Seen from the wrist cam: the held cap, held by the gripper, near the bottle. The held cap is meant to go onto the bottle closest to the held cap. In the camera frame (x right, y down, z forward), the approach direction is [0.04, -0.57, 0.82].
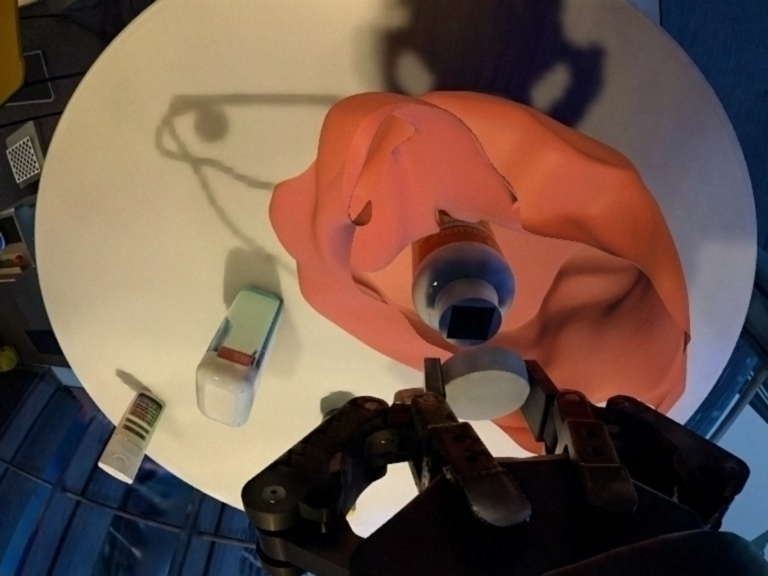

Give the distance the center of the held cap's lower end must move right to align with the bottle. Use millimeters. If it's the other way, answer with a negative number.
-0.2
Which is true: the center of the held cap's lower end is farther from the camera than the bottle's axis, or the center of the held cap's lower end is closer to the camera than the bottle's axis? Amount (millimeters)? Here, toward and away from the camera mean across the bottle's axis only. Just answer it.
6.5 mm farther
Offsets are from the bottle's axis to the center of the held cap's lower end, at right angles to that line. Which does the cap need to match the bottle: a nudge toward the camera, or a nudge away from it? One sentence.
It needs a nudge toward the camera.
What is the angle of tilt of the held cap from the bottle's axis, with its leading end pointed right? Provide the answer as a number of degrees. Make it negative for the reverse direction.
4
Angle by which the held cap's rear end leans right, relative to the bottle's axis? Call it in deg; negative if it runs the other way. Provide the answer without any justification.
-4
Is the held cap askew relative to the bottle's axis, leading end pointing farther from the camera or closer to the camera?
closer
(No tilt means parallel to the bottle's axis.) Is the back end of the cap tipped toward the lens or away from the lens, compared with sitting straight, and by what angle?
Away from the lens, 5°
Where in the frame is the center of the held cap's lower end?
(481, 375)
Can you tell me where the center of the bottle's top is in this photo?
(470, 323)
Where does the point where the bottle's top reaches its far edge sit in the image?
(475, 345)
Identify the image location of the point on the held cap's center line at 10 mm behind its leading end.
(483, 394)
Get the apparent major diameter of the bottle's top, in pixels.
64
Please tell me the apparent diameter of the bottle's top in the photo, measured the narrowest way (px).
48
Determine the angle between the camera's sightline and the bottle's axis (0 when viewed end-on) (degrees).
42
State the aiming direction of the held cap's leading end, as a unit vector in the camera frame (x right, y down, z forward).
[0.08, -0.65, 0.76]
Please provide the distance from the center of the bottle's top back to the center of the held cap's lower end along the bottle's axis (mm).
27.7
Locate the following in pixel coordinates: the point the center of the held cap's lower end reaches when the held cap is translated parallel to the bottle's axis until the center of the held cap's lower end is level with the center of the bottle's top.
(473, 333)
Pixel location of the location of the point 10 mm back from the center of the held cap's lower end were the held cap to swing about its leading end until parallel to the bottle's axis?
(485, 392)
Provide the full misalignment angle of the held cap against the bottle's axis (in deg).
6
